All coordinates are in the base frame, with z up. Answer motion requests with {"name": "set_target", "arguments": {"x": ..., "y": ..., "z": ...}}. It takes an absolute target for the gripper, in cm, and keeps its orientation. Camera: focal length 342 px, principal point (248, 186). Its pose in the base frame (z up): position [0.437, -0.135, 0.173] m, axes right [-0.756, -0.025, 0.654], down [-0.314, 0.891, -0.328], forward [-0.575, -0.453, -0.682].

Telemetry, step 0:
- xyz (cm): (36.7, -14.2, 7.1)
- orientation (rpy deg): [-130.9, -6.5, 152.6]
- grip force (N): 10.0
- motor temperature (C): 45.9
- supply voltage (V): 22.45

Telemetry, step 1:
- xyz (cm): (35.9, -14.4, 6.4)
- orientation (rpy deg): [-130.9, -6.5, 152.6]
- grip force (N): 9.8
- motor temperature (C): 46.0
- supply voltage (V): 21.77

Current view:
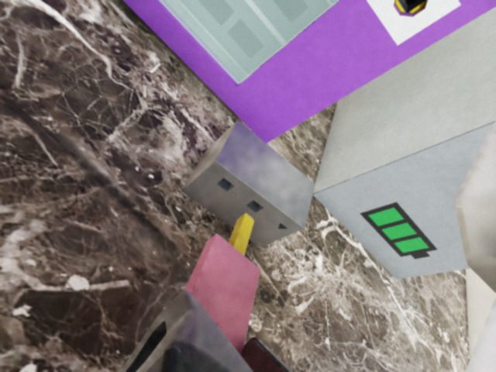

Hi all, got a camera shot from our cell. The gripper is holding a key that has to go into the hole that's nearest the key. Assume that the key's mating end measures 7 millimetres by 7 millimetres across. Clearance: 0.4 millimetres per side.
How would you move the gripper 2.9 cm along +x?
{"name": "set_target", "arguments": {"x": 38.8, "y": -14.4, "z": 6.4}}
